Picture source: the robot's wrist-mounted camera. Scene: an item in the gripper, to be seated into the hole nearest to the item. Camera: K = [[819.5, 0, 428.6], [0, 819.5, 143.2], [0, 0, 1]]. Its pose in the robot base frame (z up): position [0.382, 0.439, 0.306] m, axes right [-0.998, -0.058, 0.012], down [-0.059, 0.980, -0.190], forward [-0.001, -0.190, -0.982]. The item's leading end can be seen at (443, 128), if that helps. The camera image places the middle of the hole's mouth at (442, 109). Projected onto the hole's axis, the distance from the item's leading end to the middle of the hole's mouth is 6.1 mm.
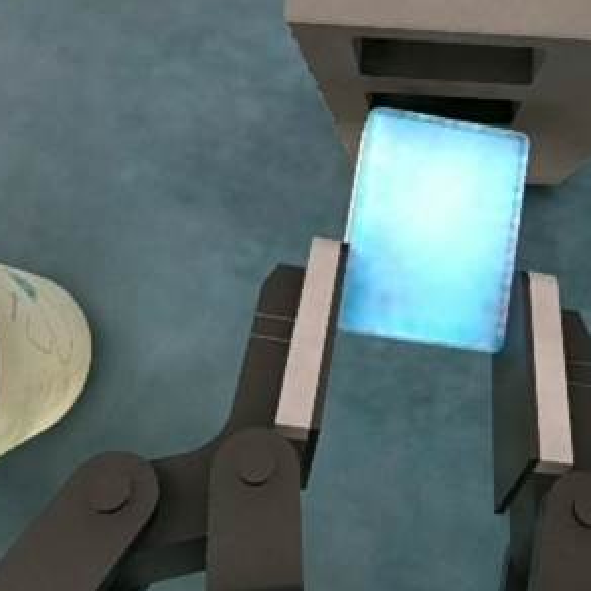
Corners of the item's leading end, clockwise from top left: (372, 103), (532, 132), (504, 150), (364, 125)
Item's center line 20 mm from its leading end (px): (429, 225)
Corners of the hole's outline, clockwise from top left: (364, 91), (523, 100), (510, 125), (370, 116)
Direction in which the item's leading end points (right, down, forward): [0.15, -0.97, 0.19]
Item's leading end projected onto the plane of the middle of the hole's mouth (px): (445, 100)
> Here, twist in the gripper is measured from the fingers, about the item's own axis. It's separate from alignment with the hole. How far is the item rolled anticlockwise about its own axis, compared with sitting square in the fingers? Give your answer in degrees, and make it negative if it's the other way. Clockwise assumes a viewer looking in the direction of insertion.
-0.7
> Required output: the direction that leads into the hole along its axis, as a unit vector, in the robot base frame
[0.00, -1.00, 0.00]
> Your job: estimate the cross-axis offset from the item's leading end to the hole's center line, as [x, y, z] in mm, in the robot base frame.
[0.4, 0.0, -8.4]
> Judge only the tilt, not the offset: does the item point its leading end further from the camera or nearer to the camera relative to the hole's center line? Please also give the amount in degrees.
Further, 0.2°
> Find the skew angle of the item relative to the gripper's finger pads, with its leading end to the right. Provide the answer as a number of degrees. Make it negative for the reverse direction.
-0.4
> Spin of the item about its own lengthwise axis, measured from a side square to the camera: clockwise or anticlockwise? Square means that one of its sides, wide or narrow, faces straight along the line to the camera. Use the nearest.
Clockwise
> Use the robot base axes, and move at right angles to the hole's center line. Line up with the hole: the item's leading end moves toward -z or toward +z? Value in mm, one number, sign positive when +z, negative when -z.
-8.4
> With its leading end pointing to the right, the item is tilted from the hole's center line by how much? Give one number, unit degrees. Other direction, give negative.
5.2
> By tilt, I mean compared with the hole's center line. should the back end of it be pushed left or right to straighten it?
right
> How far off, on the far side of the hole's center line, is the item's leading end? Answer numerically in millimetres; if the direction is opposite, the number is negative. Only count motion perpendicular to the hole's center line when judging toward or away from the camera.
-8.3
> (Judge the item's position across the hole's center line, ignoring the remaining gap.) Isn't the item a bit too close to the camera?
Yes
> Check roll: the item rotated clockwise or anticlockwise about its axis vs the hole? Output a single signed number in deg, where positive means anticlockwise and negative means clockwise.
-7.9
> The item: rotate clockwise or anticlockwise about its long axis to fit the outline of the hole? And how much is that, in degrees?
Anticlockwise, 7.9°
